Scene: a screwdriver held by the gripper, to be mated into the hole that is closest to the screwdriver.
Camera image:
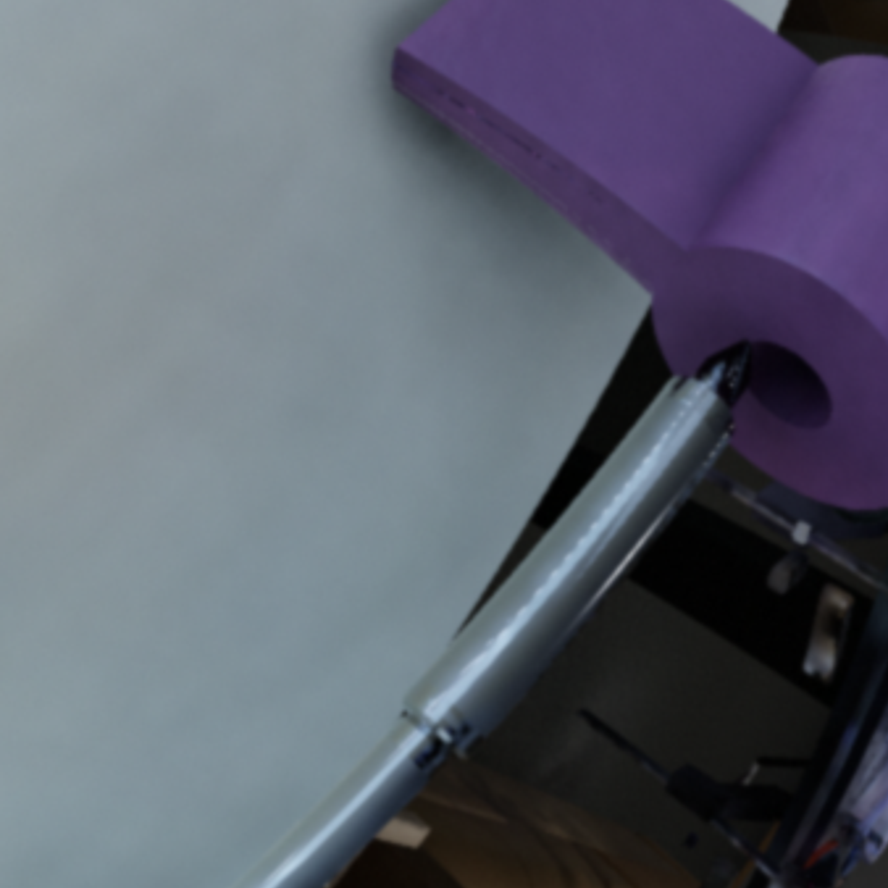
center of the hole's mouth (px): (784, 386)
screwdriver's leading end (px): (748, 342)
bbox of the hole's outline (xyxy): [739, 341, 831, 429]
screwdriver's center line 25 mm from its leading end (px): (636, 493)
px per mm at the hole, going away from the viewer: 4.6
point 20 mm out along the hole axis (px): (701, 504)
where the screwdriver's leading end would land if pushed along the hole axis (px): (750, 338)
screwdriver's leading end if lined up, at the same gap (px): (782, 389)
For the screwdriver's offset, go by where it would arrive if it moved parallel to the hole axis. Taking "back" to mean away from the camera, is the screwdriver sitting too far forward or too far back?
too far forward
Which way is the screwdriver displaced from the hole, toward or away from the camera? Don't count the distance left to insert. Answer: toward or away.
toward
